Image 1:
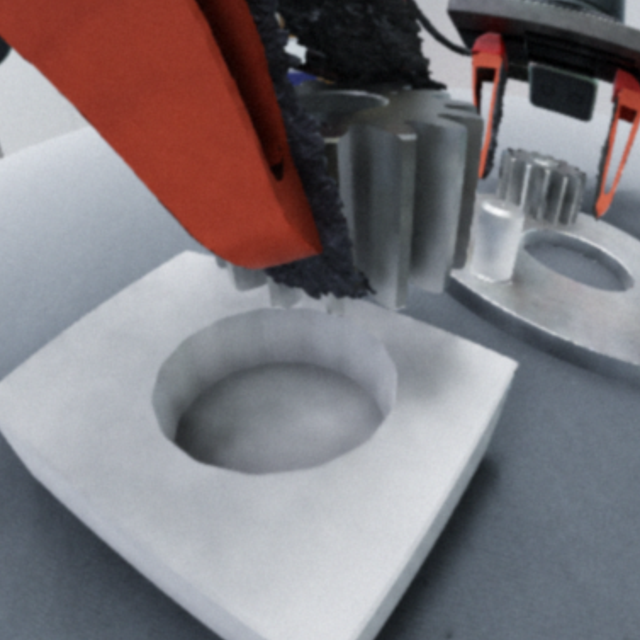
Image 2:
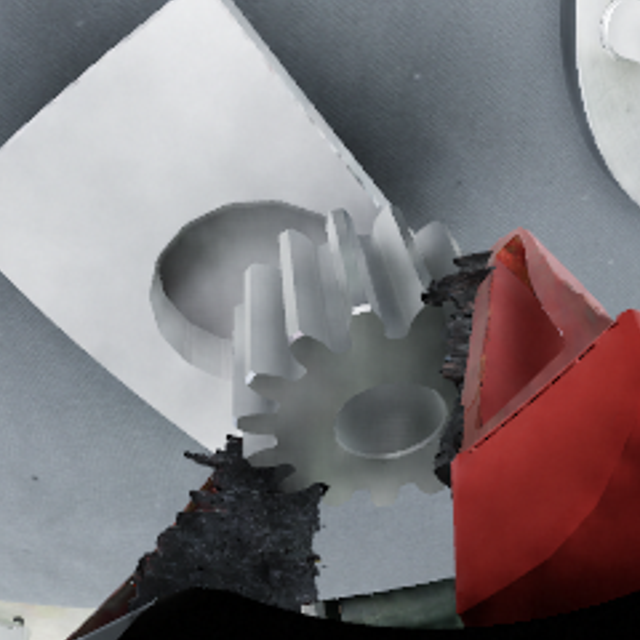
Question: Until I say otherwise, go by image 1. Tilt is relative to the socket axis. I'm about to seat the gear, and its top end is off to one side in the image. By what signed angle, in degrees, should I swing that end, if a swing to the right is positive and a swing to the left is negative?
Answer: 2°
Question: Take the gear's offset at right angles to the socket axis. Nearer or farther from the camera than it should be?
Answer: farther
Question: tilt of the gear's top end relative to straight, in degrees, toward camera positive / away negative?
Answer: +4°
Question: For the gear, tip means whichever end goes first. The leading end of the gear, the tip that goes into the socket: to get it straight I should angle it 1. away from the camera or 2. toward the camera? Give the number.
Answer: 2
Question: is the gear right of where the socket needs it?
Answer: yes
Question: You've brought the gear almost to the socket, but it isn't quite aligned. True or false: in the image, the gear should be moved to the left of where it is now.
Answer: True
